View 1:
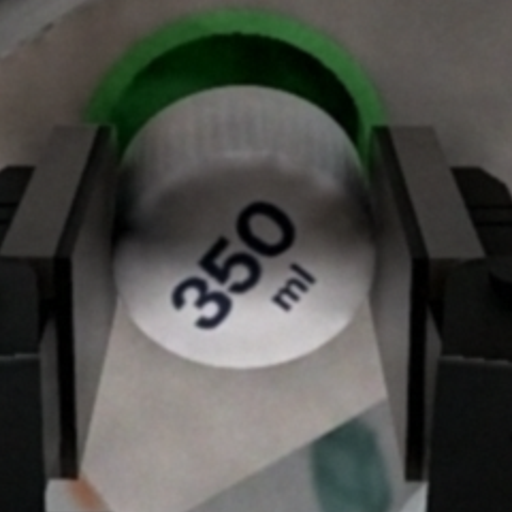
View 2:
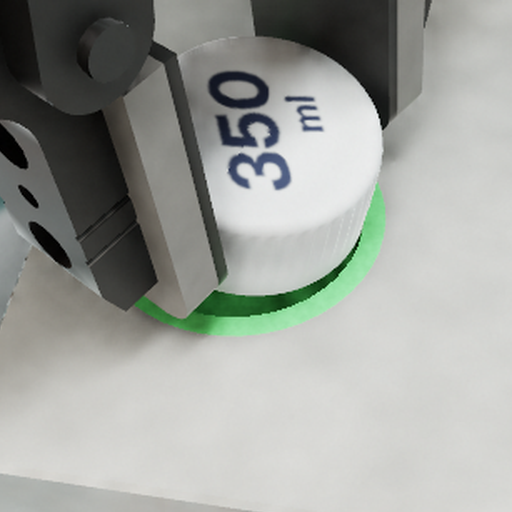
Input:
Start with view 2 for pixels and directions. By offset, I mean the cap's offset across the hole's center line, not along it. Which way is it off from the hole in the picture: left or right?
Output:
Right

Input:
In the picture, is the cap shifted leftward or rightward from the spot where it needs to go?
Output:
It's shifted rightward.

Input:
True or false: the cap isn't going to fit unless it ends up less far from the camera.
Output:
False

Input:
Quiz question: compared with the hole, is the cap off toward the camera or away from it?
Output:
Toward it

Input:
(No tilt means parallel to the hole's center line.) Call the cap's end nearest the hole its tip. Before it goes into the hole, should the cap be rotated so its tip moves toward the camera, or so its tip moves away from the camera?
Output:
It should be rotated so its tip moves toward the camera.

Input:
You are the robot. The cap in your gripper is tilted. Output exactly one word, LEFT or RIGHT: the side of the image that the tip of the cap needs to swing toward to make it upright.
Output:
RIGHT
